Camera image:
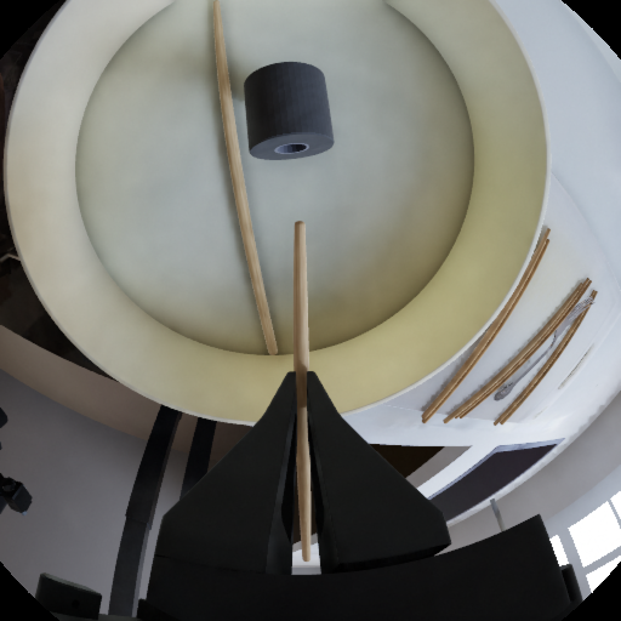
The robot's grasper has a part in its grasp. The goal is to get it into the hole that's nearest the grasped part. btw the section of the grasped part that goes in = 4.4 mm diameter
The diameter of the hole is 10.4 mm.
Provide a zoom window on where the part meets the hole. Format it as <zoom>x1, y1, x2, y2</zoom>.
<zoom>210, 100, 420, 310</zoom>
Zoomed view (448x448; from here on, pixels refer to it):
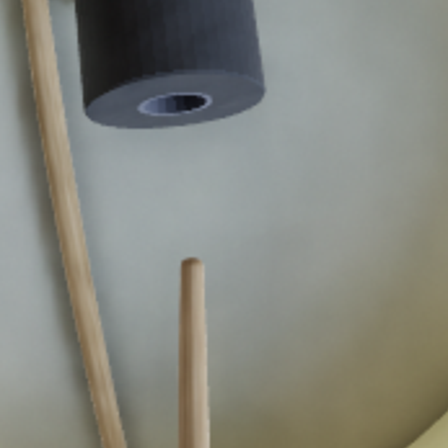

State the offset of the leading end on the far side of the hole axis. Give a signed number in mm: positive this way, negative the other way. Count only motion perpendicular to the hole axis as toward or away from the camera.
-2

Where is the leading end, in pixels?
(191, 257)

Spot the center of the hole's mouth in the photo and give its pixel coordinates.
(175, 104)

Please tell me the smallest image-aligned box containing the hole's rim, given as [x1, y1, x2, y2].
[143, 94, 206, 113]

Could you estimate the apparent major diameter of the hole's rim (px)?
64

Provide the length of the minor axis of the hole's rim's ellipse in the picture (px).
18

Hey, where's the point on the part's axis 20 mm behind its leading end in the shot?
(192, 379)

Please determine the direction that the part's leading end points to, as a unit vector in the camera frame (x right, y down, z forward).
[0.00, -0.96, -0.28]

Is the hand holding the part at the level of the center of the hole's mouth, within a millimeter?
No

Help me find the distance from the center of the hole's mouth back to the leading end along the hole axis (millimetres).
27

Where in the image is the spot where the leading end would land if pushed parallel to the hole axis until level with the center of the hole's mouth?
(173, 101)
